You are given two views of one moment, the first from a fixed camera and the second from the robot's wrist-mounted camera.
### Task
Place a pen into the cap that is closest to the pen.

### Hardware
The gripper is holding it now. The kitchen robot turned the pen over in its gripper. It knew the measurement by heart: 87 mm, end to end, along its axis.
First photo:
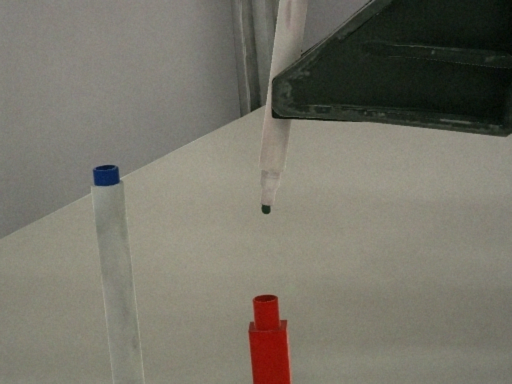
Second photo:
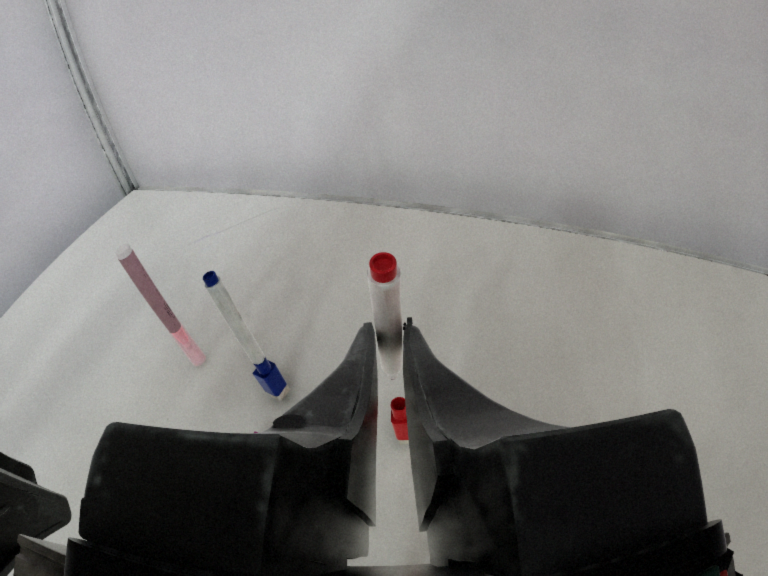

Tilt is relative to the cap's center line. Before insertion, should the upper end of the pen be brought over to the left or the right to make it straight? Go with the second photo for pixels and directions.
left
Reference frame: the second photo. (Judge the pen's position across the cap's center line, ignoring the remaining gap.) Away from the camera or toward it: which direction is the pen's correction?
Away from the camera.
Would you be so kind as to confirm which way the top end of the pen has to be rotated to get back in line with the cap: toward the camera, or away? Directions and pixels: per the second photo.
Away
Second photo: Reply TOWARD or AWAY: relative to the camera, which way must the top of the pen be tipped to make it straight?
AWAY
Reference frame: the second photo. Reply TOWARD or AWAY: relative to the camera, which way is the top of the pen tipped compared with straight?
TOWARD
